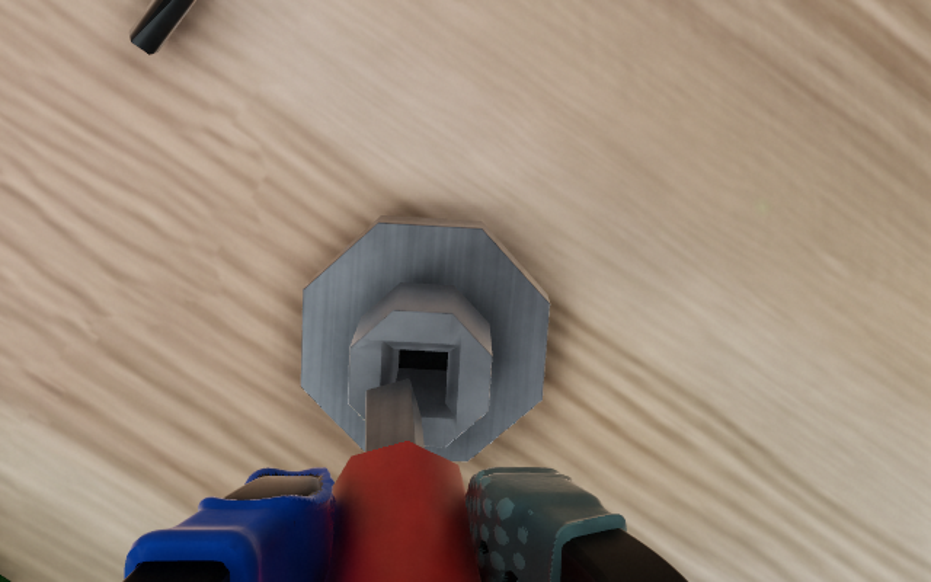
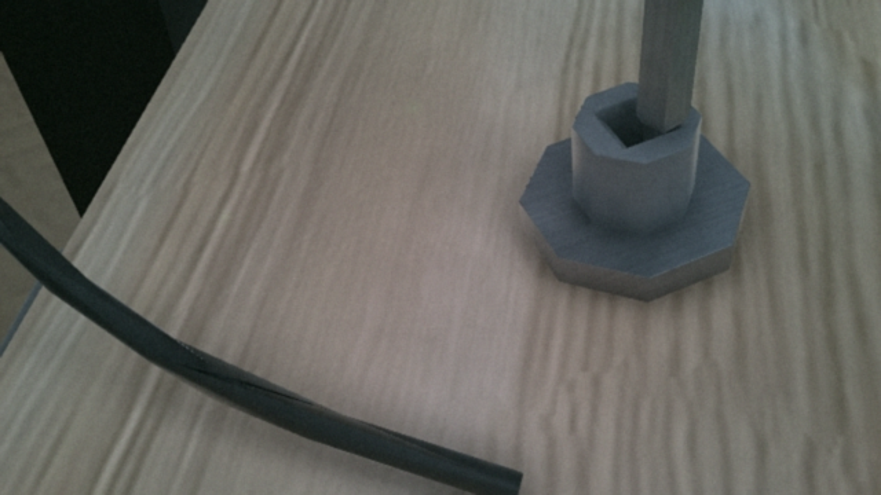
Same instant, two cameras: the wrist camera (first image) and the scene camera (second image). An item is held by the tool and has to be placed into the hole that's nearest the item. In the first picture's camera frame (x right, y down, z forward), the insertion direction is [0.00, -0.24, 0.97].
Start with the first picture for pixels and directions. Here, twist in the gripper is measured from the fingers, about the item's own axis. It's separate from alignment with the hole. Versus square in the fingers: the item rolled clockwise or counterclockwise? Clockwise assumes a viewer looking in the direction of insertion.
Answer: Counterclockwise
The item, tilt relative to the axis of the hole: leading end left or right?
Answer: Left
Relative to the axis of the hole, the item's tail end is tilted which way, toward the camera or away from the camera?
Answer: Away
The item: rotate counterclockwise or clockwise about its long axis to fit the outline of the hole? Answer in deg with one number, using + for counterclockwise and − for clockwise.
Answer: -18
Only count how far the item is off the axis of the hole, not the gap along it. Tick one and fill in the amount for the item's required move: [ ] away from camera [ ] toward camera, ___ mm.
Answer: Toward camera, 3.8 mm
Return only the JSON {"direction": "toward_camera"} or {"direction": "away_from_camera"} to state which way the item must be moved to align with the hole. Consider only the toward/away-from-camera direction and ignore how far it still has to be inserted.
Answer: {"direction": "toward_camera"}
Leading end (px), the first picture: (393, 399)
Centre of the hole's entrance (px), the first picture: (419, 380)
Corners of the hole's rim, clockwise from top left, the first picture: (385, 343), (457, 347), (453, 415), (382, 411)
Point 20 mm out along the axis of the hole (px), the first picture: (413, 422)
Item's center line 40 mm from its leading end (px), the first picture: (399, 527)
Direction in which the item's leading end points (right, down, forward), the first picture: [-0.09, -0.33, 0.94]
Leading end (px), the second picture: (662, 122)
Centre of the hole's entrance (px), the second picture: (636, 120)
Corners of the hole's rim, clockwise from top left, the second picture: (595, 113), (647, 94), (678, 127), (624, 147)
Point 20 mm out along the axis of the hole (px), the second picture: (639, 36)
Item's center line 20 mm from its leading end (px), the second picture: (671, 30)
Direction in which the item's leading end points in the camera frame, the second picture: [0.07, 0.76, 0.64]
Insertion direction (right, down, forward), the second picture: [0.12, 0.68, 0.73]
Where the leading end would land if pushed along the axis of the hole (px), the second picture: (661, 126)
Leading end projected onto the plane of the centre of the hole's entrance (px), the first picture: (393, 397)
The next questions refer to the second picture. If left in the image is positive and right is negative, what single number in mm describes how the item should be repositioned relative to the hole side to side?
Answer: +5.0 mm
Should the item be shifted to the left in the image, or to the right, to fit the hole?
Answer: It should be shifted to the left.
